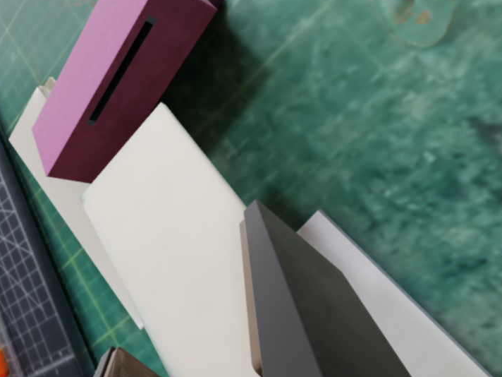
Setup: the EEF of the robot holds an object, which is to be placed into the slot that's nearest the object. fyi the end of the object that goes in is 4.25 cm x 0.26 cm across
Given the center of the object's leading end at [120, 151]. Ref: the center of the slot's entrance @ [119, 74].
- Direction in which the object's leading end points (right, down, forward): [-0.49, -0.65, 0.58]
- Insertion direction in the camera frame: [-0.42, -0.68, 0.60]
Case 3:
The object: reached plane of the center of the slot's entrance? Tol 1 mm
No
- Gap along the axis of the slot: 32.1 mm
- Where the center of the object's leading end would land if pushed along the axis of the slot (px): [92, 94]
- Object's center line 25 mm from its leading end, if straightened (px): [147, 208]
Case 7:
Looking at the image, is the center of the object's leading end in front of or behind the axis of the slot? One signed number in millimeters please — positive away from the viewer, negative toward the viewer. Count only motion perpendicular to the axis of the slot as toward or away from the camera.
+2.7
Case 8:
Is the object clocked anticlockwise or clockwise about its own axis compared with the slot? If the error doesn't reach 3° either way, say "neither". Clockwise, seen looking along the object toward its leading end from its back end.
Clockwise
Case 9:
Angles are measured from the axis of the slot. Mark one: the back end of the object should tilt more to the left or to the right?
left
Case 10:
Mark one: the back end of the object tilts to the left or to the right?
right
